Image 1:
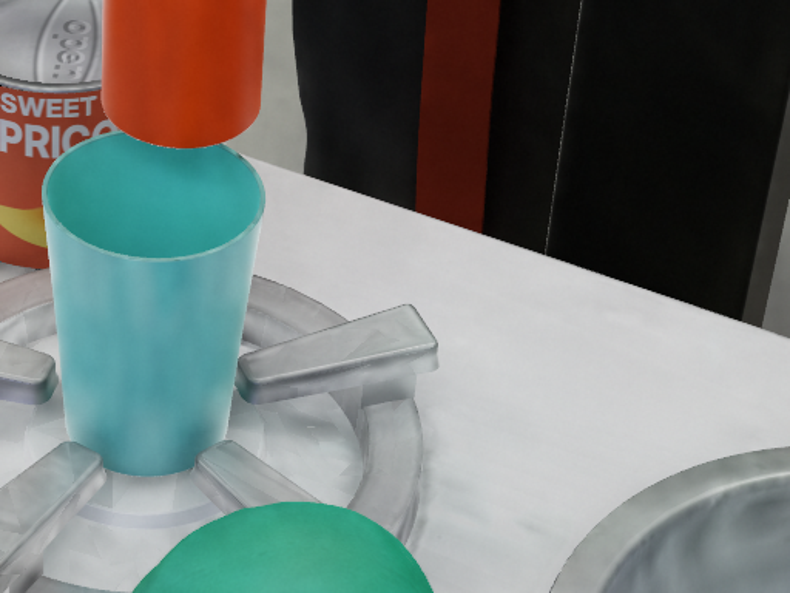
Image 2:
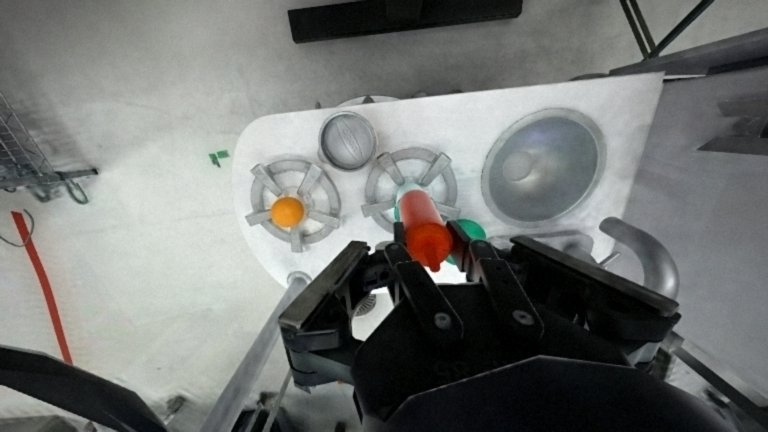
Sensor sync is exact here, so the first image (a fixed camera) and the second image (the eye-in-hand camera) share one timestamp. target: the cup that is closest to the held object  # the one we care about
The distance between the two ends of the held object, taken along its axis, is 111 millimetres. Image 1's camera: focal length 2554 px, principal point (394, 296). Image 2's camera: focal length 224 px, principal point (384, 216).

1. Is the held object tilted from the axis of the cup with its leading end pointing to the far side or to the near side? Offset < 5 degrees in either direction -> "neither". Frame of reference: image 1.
neither

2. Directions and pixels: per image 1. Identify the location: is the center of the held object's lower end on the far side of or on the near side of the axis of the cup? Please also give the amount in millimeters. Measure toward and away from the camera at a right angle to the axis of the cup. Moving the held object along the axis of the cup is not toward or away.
Far side, 12.9 mm

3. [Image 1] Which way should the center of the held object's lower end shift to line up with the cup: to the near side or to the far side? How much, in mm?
Near side, 12.9 mm

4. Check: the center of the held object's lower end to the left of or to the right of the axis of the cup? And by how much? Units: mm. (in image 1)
Right, 5.1 mm

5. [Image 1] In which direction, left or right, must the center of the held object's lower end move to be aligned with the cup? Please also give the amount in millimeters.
Left, 5.1 mm
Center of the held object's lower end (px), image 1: (181, 103)
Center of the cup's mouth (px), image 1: (154, 192)
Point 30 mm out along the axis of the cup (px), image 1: (158, 77)
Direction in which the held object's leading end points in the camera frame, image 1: [-0.08, 0.77, 0.64]
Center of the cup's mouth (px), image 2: (415, 212)
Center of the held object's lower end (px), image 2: (415, 205)
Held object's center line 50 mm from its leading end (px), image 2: (421, 224)
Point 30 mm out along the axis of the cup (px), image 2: (418, 223)
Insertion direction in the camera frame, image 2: [0.03, -0.36, 0.93]
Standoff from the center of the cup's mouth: 14.7 mm
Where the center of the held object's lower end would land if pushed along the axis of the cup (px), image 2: (413, 201)
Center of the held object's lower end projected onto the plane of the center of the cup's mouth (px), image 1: (178, 158)
